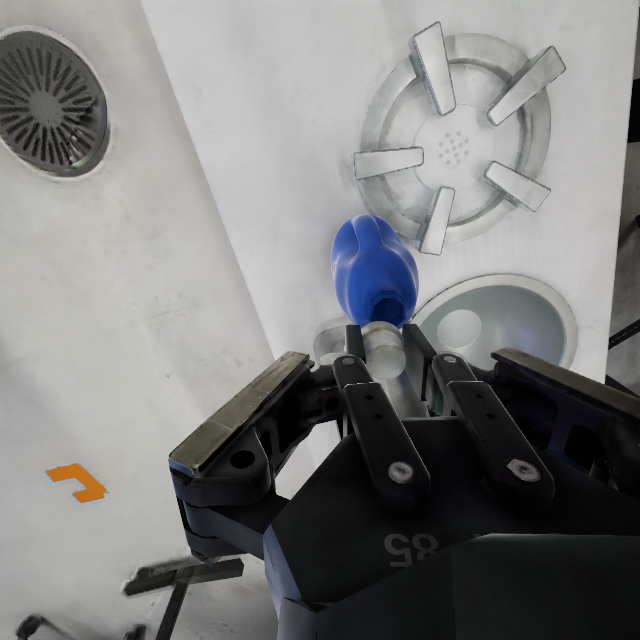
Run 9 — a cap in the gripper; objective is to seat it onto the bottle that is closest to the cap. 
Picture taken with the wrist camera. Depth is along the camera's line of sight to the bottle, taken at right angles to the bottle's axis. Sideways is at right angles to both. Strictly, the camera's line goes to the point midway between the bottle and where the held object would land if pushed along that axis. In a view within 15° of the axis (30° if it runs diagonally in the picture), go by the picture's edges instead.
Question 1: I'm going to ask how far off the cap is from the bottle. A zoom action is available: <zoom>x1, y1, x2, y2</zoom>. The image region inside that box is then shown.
<zoom>300, 270, 450, 420</zoom>
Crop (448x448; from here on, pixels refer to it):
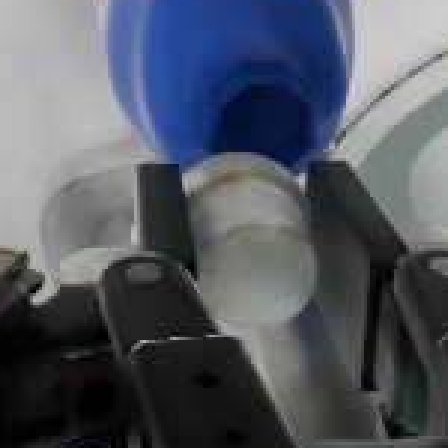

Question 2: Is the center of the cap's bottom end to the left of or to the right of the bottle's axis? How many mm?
left, 10.4 mm

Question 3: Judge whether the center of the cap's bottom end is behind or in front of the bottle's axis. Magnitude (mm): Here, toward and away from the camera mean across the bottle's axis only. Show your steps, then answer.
Leading end at (234,216), bottle at (264,126)
Gap along the axis ≈ 3.4 mm
Pushed straight on, it lands at (231,207)
Its miss has a component of 64.5 px away from the viewer
Scale that way ≈ 5.03 px/mm
Offset = 64.5 / 5.03 = 12.8 mm
=> behind, 12.8 mm

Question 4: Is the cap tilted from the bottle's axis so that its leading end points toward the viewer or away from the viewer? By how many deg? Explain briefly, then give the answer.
Leading end at (234,216)
20 mm back along its center line: (252,266)
If it were straight, that would be at (253,275)
The difference has a component of 8.2 px toward the viewer
At about 5.39 px/mm, that's 8.2 / 5.39 = 1.5 mm
Its tail end leans asin(1.5 / 20) = 4° that way, so its leading end points away from the viewer
=> away, 4 deg
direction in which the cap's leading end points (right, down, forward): [0.02, -0.34, 0.94]
